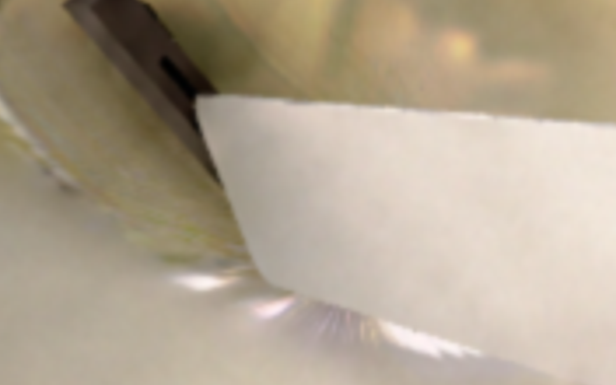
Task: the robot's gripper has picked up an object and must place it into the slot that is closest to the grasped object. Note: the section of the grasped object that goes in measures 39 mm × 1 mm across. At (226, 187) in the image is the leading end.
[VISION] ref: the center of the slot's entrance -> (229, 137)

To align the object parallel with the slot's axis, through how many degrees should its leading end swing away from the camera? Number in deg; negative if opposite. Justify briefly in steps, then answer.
If it were straight, the object would be seen about 20° from end-on
It's seen about 17° from end-on
Its rear end leans 20 - 17 = 3° toward the camera, so its leading end points away from the camera
=> -3

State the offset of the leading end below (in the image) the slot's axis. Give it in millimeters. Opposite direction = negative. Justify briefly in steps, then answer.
Leading end at (226, 187), slot at (229, 137)
Gap along the axis ≈ 4.2 mm
Pushed straight in, it lands at (218, 186)
Its miss has a component of 49.9 px down in the image
Scale that way ≈ 5.17 px/mm
Offset = 49.9 / 5.17 = 9.7 mm
=> 9.7

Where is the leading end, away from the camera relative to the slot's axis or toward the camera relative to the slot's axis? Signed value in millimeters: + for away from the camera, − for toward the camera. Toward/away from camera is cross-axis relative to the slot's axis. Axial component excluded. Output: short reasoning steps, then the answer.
Leading end at (226, 187), slot at (229, 137)
Gap along the axis ≈ 4.2 mm
Pushed straight in, it lands at (218, 186)
Its miss has a component of 2.8 px toward the camera
Scale that way ≈ 5.07 px/mm
Offset = 2.8 / 5.07 = 0.6 mm
=> -0.6

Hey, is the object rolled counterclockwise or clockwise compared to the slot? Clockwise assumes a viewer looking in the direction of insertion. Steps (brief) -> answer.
Across its leading end, its midline runs from (195, 108) to (256, 265)
Matched to the slot, that would run from (168, 123) to (281, 249)
So it's rolled about 20° clockwise
=> clockwise
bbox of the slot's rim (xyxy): [158, 55, 298, 215]
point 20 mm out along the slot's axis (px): (268, 142)
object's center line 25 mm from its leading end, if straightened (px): (275, 196)
